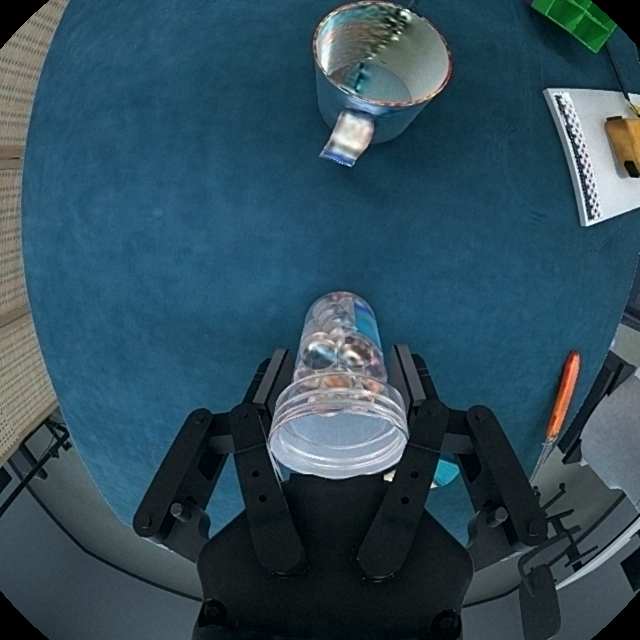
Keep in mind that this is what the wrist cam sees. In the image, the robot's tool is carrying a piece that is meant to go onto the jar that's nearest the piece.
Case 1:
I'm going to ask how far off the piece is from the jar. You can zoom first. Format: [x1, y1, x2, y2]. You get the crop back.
[240, 290, 450, 500]
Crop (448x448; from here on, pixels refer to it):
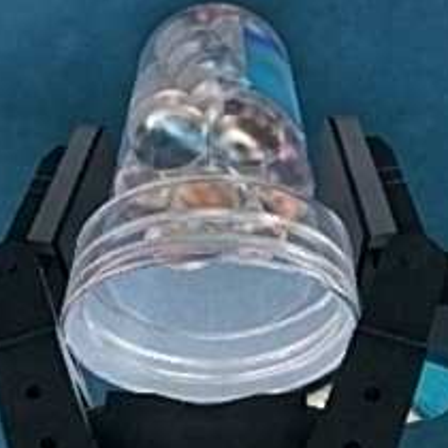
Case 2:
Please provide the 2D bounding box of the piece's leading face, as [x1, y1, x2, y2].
[76, 171, 350, 334]
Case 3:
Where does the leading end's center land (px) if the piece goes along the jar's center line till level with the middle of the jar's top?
(213,246)
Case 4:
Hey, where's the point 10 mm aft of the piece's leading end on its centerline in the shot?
(213,309)
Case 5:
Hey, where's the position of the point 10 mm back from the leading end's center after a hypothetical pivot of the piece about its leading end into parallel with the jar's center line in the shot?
(214,301)
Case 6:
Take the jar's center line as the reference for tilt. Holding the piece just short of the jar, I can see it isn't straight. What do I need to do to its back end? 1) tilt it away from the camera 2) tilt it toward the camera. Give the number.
2
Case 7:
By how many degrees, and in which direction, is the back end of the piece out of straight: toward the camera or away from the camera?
14°, away from the camera
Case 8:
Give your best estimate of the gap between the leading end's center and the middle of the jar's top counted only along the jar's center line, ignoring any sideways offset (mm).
7
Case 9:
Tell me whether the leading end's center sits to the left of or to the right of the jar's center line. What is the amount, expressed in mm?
1 mm right
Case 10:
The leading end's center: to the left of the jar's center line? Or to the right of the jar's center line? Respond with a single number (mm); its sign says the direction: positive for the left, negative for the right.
-1
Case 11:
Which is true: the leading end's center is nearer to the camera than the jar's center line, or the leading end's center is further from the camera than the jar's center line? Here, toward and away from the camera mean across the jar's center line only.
Nearer
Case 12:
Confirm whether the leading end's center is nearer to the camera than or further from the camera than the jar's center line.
Nearer
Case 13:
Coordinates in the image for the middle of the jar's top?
(210,263)
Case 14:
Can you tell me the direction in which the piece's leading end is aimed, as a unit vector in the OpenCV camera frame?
[0.05, -0.58, 0.81]
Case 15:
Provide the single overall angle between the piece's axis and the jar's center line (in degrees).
14
